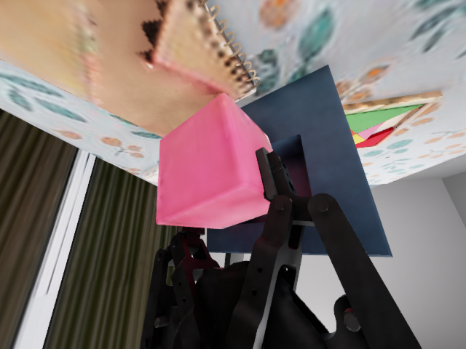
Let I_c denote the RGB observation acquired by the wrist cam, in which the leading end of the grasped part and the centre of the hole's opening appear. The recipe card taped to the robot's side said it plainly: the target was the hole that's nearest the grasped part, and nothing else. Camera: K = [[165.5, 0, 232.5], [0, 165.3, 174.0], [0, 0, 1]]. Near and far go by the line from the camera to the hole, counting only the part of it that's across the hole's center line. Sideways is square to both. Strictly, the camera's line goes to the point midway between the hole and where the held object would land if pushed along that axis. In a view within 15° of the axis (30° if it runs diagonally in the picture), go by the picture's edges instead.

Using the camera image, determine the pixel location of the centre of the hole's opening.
(265, 181)

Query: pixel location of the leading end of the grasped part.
(245, 182)

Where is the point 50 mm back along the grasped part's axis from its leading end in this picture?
(211, 164)

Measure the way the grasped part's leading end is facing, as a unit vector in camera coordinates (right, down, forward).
[0.56, 0.31, 0.77]

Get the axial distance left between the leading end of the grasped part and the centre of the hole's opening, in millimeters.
2.3 mm

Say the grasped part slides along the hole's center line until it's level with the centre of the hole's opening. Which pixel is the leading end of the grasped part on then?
(246, 183)

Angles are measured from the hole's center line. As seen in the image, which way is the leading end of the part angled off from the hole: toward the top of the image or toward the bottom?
bottom

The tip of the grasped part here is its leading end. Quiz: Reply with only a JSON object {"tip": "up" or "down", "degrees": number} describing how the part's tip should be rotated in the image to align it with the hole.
{"tip": "up", "degrees": 2}

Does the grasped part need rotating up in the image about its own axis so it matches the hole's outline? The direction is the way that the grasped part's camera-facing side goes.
No

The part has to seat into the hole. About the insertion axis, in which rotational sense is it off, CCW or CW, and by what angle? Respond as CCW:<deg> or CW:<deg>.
CCW:12

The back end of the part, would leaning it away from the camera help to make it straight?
No

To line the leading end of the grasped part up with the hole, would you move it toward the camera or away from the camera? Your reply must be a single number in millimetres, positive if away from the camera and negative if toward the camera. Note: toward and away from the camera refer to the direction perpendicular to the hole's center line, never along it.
-17.2
